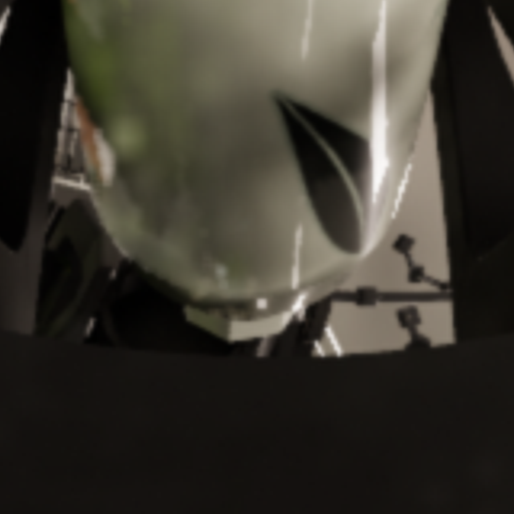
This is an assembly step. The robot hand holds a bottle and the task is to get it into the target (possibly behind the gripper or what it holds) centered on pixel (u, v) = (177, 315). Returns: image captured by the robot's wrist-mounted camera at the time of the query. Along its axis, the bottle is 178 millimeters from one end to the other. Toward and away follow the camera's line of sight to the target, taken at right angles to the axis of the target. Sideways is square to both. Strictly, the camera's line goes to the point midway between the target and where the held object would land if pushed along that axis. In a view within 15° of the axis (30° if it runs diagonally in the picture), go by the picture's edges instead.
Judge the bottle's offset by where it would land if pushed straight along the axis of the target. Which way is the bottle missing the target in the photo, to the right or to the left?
It's missing it to the right.
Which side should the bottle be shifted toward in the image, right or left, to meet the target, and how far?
Left, 9.1 mm
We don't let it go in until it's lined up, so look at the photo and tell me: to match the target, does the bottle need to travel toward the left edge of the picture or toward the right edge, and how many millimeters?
Toward the left edge, 9.1 mm
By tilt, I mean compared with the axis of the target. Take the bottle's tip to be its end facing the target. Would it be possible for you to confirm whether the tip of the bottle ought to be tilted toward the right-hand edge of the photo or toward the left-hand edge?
It ought to be tilted toward the left-hand edge.
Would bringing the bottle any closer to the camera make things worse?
No
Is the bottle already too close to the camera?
No
